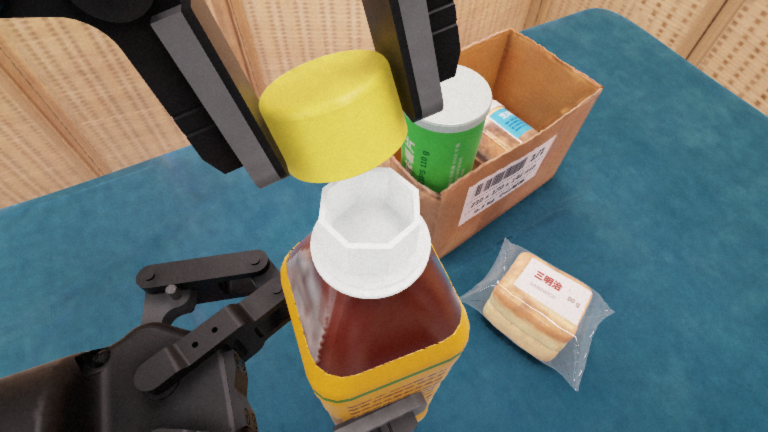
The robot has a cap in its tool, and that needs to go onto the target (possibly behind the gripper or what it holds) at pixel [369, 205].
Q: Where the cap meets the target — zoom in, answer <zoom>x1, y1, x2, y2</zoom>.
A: <zoom>200, 30, 450, 280</zoom>
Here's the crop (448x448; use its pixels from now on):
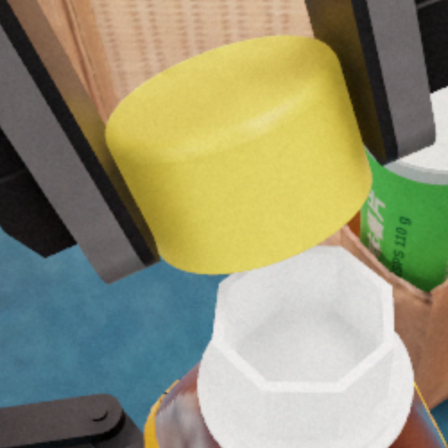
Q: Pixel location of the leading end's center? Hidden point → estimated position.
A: (262, 204)
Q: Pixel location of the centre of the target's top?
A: (304, 313)
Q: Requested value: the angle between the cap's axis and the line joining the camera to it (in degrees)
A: 62 degrees
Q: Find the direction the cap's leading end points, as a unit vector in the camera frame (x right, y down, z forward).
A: [0.27, 0.74, 0.62]
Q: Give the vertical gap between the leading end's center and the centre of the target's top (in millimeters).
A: 6 mm
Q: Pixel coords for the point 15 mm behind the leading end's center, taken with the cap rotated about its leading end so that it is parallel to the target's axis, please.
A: (254, 118)
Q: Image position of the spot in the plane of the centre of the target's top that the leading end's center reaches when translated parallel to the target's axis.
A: (265, 235)
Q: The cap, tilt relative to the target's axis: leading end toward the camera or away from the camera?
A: Toward
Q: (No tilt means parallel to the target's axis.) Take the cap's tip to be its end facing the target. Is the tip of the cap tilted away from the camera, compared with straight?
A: No
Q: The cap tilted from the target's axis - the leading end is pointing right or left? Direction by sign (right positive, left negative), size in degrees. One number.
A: +15
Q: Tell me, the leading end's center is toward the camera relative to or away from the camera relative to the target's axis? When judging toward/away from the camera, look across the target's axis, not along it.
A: Away
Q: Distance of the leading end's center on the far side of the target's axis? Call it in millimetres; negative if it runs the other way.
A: +14
